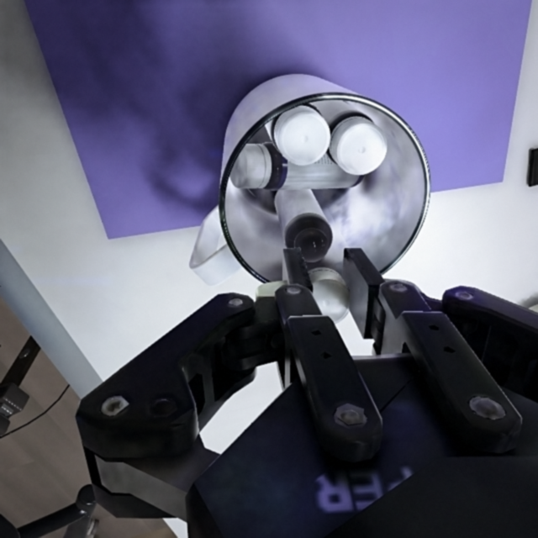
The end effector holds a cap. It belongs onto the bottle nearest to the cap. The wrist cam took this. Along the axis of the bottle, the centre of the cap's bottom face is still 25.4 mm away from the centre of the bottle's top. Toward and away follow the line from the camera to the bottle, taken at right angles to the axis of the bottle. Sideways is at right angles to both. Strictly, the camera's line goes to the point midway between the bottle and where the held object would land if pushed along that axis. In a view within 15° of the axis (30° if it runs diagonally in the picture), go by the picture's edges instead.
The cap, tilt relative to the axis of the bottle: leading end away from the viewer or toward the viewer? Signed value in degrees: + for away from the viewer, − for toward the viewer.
10
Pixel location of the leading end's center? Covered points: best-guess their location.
[320, 290]
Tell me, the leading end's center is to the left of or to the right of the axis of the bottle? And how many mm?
3.3 mm left
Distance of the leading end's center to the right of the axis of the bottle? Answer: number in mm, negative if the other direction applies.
-3.3
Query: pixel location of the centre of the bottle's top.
[312, 247]
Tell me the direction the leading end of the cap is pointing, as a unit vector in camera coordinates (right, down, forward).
[-0.06, -0.32, 0.95]
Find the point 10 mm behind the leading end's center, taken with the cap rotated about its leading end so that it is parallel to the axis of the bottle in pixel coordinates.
[324, 303]
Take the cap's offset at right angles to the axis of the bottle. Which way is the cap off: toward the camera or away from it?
Away from the camera, 7.8 mm.
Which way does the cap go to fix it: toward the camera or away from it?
Toward the camera, 7.8 mm.
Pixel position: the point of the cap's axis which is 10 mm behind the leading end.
[324, 300]
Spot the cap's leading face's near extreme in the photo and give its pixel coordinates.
[312, 268]
